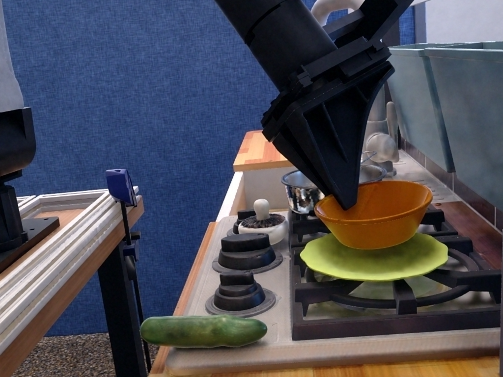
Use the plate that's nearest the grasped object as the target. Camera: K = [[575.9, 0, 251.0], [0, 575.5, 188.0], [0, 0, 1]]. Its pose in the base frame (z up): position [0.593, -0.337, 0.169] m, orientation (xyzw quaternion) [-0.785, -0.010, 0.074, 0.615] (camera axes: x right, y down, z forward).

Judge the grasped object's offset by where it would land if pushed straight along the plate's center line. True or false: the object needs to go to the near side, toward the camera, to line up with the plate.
True

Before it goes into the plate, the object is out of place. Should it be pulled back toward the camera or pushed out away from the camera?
Pulled back

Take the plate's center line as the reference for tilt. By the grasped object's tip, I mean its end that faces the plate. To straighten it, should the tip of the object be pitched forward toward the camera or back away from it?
The tip should be pitched forward toward the camera.

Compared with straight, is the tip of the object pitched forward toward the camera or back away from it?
The tip is pitched back away from the camera.

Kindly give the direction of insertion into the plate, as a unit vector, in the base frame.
[0.00, 0.00, -1.00]

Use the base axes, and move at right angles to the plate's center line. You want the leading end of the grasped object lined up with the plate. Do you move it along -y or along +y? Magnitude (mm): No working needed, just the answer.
-y, 18.2 mm

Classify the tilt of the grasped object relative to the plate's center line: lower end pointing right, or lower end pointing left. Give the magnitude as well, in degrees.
Right, 4.2°
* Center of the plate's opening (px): (379, 252)
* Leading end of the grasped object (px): (377, 234)
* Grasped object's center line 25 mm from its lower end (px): (372, 201)
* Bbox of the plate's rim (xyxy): [319, 233, 441, 275]
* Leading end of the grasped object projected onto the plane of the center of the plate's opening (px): (377, 243)
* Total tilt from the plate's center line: 5.1°
